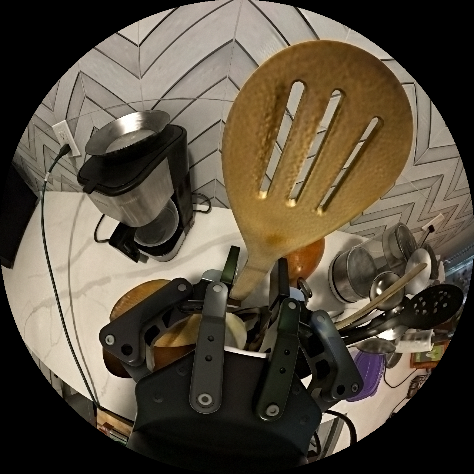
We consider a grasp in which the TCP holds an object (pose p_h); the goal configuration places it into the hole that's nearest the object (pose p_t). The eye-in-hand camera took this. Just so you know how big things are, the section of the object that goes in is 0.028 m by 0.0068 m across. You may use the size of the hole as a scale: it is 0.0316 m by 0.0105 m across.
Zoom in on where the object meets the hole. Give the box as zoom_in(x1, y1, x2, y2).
zoom_in(180, 250, 280, 350)
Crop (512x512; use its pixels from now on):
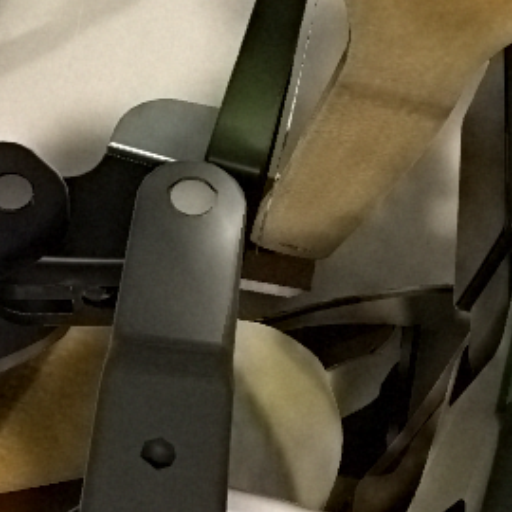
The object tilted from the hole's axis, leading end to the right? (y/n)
yes
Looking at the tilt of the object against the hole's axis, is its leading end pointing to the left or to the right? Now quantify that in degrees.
3° right
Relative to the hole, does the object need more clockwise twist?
No.
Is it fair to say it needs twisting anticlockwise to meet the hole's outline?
Yes
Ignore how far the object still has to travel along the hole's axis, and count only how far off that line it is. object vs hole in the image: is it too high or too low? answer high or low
low
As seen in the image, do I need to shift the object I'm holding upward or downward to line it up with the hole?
upward
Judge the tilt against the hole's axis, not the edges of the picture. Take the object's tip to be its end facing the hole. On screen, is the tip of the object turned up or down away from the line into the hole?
down
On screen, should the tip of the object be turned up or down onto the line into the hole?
up
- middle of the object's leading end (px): (286, 245)
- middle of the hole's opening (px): (246, 235)
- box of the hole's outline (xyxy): [203, 218, 288, 255]
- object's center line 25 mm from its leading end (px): (293, 233)
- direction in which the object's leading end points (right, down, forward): [-0.10, 0.50, 0.86]
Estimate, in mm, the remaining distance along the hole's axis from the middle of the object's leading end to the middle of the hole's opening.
Hard to tell when looking along the axis: roughly 17 to 50 mm. A side view would help.
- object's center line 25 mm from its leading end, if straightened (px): (297, 237)
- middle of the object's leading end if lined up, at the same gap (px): (255, 226)
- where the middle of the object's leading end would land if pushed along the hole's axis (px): (275, 253)
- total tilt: 4°
